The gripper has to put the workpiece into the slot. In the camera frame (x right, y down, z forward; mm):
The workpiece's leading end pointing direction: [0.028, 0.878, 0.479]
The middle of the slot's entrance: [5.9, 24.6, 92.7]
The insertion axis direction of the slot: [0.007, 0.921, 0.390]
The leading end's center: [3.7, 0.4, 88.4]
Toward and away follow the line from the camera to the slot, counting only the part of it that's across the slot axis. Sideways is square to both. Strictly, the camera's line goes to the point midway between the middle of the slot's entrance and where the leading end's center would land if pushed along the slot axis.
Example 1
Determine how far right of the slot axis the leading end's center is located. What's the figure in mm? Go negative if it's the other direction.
-2
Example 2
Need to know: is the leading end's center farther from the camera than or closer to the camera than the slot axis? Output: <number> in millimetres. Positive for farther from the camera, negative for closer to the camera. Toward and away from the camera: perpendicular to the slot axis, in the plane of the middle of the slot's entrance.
5
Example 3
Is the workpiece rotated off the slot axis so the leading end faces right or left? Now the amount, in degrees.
Right, 1 degree
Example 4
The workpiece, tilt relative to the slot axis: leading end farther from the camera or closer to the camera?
Farther
